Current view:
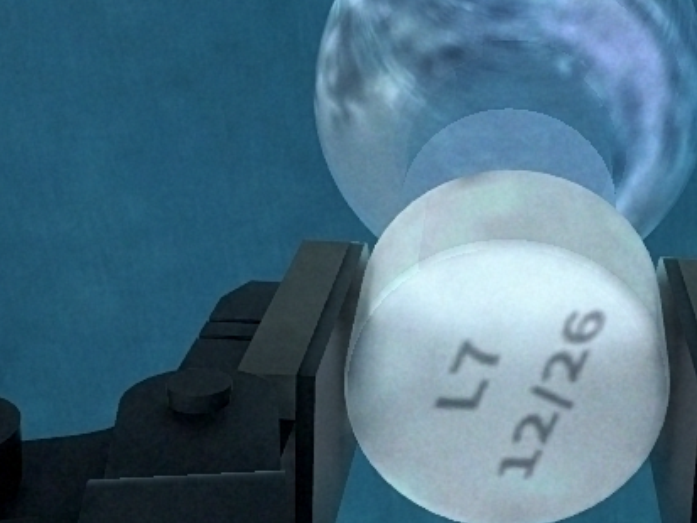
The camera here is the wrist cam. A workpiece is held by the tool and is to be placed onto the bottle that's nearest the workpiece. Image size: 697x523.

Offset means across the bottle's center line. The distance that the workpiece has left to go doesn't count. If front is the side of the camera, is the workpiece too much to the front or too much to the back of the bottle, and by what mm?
Too much to the back, 1.9 mm.
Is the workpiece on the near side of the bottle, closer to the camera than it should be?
No
